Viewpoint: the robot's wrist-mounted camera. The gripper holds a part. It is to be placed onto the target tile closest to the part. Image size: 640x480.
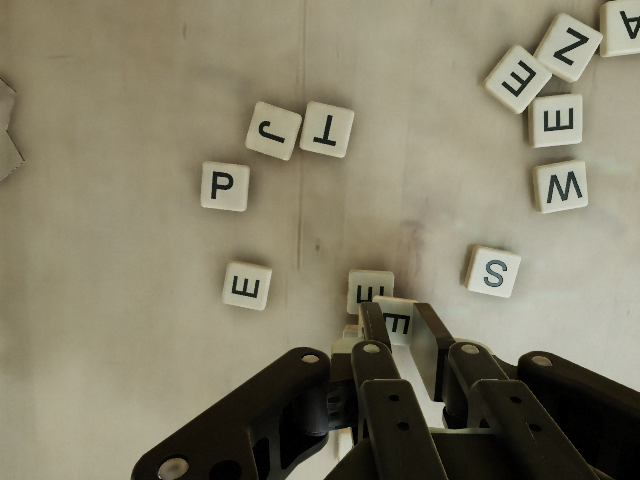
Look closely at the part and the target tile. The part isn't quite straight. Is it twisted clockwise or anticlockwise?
clockwise

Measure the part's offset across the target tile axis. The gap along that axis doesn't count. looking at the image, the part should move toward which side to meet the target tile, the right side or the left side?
the left side

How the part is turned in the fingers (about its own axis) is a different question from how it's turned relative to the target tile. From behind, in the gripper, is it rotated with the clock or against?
with

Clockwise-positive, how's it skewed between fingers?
+6°

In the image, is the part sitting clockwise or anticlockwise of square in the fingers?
clockwise

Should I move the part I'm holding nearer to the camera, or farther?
I should move it nearer.

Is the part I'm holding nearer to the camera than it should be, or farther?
It's farther than it should be.

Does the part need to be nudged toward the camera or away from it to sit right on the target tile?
Toward it
